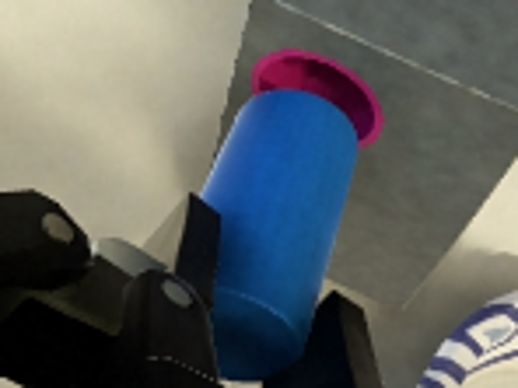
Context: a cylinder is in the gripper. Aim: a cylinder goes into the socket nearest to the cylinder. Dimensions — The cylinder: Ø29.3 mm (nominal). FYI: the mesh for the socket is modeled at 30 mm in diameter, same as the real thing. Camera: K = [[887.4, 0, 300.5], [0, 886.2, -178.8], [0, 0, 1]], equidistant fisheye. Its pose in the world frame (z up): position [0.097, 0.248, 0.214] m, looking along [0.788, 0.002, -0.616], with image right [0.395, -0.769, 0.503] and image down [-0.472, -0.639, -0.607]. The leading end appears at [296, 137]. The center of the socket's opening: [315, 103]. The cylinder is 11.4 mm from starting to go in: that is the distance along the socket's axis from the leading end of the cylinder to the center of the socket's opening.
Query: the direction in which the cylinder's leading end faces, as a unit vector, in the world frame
[0.96, 0.04, -0.27]

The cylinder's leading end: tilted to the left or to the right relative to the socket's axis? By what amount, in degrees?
Left, 6°

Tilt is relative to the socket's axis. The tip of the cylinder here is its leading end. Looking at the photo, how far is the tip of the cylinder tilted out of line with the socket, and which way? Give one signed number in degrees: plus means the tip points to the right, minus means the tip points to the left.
-6°

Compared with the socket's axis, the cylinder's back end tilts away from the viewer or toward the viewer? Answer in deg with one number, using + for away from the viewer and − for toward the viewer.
-14

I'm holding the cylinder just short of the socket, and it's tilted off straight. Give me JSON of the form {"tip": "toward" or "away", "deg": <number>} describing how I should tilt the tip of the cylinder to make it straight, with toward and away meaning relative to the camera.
{"tip": "toward", "deg": 14}

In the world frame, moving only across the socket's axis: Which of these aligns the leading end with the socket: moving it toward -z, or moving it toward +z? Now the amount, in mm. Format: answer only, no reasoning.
+z, 0.3 mm

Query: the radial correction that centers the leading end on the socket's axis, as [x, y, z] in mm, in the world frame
[0.0, 0.2, 0.3]

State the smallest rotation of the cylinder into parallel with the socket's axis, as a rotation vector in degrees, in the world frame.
[0, -15, -2]
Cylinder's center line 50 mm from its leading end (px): [238, 296]
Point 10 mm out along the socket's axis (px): [298, 132]
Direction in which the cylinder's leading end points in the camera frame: [0.21, -0.32, 0.92]
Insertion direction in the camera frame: [0.39, -0.47, 0.79]
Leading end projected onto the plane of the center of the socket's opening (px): [315, 103]
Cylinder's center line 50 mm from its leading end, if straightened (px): [195, 309]
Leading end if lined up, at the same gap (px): [296, 136]
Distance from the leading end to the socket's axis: 0.4 mm
